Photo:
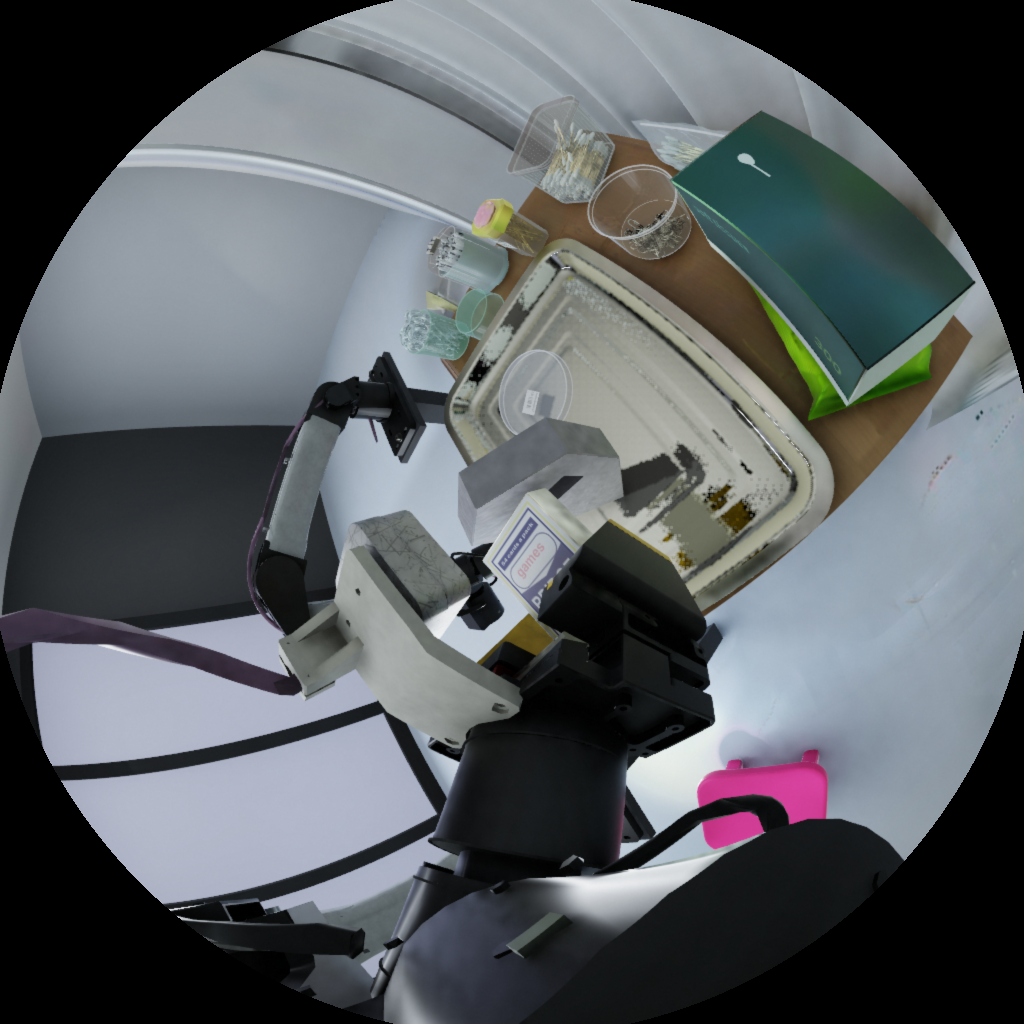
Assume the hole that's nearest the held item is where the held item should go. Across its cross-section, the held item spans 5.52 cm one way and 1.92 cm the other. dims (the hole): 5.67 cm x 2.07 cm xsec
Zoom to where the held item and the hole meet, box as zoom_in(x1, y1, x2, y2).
zoom_in(380, 410, 650, 680)
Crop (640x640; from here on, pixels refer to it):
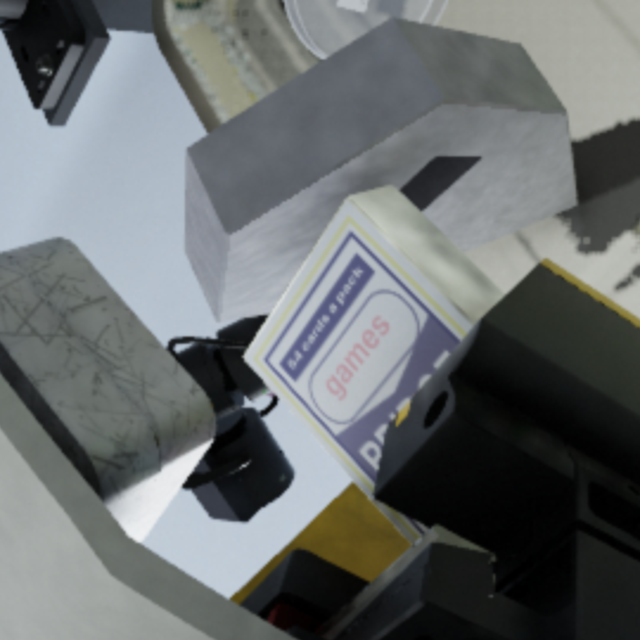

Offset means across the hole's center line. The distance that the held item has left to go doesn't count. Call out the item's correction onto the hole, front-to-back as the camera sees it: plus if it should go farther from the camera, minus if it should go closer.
+17 mm

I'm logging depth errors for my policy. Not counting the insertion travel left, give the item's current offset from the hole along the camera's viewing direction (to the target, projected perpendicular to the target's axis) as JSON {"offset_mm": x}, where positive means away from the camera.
{"offset_mm": -17}

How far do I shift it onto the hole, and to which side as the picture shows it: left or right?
23 mm to the right

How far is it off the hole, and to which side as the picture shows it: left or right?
23 mm to the left

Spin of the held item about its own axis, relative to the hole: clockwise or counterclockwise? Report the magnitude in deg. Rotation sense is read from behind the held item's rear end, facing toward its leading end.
clockwise, 1°

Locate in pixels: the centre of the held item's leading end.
(312, 273)

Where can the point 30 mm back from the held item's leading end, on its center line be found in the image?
(398, 362)

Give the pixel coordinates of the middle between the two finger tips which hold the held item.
(461, 405)

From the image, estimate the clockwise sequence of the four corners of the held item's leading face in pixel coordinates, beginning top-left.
(345, 193), (392, 181), (286, 337), (239, 357)

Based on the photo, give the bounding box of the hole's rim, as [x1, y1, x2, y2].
[300, 156, 483, 281]

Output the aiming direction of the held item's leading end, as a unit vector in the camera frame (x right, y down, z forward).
[-0.65, -0.68, 0.34]

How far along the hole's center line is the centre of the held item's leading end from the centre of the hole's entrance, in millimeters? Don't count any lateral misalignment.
8 mm

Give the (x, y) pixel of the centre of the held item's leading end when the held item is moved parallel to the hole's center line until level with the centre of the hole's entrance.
(298, 244)

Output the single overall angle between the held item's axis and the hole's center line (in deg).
16°
